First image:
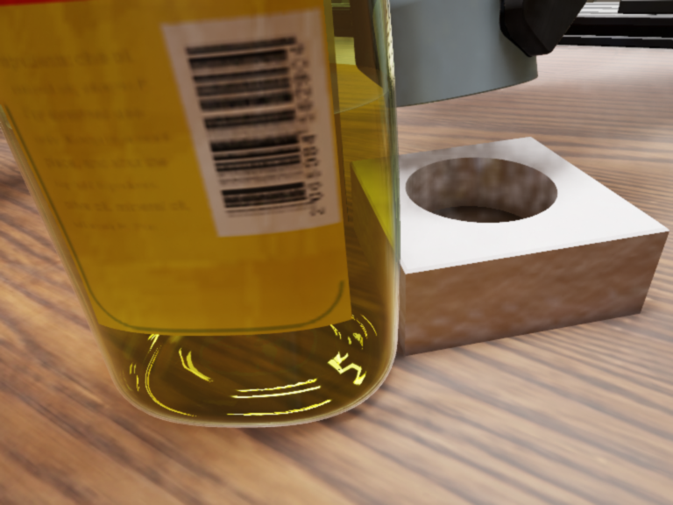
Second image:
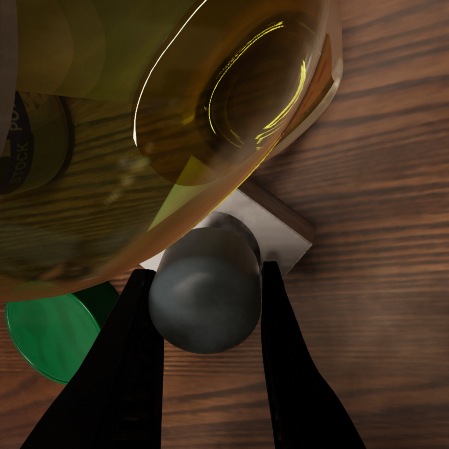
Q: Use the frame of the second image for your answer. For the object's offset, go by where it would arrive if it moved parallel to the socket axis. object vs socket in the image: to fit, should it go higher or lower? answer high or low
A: low
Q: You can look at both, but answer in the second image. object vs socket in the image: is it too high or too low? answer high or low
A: high
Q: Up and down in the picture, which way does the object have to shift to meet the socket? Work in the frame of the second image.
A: Down
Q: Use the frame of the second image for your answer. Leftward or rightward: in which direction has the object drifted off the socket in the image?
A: Rightward
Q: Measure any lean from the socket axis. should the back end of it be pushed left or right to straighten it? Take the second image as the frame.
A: left
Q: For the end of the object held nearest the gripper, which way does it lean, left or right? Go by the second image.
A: right
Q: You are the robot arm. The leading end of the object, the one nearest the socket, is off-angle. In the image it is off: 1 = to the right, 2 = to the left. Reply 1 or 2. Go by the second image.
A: 2
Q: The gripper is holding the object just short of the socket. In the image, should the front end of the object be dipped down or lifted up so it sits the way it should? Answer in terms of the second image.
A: down
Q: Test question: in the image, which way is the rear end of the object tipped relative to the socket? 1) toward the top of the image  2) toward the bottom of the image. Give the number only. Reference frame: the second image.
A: 2
